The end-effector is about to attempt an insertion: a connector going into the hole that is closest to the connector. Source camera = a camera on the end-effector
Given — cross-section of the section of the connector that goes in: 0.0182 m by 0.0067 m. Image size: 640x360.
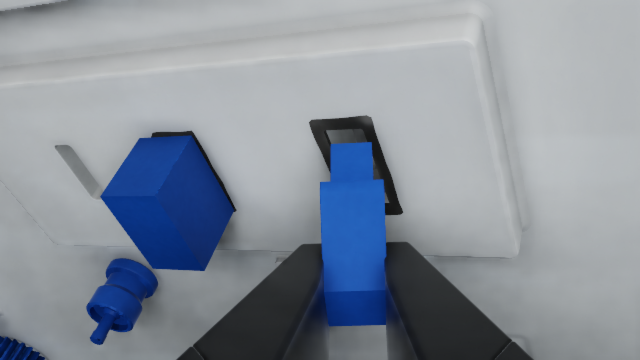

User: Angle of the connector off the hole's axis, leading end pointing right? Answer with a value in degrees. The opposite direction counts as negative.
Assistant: -16
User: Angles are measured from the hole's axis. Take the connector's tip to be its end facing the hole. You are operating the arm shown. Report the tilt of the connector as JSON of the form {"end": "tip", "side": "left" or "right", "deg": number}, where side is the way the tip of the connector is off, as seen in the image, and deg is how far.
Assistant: {"end": "tip", "side": "left", "deg": 16}
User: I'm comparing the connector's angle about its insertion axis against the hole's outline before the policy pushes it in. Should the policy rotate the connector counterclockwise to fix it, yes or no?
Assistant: Yes.
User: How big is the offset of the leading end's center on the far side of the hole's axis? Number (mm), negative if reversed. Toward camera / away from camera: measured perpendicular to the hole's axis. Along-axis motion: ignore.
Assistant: -2.7
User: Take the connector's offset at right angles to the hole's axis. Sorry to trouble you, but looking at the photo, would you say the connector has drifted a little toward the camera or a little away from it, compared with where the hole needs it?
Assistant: toward
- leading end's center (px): (353,180)
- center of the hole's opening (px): (358,169)
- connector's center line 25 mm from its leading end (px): (356,304)
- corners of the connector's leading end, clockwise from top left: (330,143), (371,142), (373,213), (336,214)
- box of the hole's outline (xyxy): [322, 128, 391, 206]
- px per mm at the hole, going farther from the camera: 3.7
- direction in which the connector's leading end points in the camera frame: [0.01, -0.74, 0.67]
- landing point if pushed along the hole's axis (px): (360,159)
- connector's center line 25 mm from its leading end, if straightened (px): (310,298)
